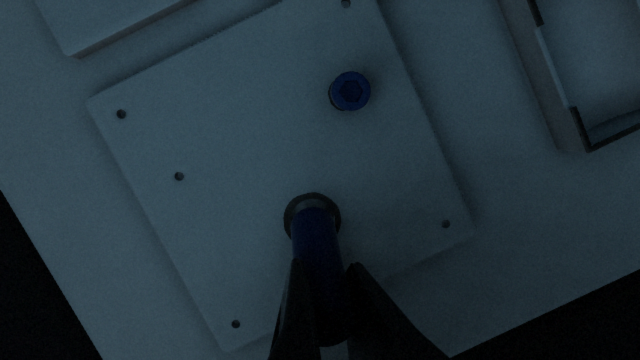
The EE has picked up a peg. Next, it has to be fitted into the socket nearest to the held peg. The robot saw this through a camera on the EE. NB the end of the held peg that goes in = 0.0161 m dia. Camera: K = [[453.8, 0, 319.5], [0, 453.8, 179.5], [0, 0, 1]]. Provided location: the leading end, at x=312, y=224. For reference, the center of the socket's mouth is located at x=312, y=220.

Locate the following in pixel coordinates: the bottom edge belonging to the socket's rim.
x=312, y=243
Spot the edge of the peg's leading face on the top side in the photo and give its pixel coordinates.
x=313, y=206
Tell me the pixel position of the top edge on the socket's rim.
x=312, y=198
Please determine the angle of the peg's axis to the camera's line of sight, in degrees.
35
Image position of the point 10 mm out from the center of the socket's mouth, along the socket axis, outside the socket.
x=313, y=227
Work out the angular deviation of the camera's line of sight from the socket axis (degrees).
13
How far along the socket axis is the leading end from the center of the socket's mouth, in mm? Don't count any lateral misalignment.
Unclear from nearly end-on: about 3 to 22 mm. A look from the side would help.
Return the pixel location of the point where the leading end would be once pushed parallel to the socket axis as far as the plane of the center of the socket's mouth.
x=312, y=221
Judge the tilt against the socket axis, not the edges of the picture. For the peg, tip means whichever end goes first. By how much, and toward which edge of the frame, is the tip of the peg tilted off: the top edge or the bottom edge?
21° toward the top edge
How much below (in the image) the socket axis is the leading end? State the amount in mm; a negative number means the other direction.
0.1
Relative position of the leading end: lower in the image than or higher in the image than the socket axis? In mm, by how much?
0.1 mm lower
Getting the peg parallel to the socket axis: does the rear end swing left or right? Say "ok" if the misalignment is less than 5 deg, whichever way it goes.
ok
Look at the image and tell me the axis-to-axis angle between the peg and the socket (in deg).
21
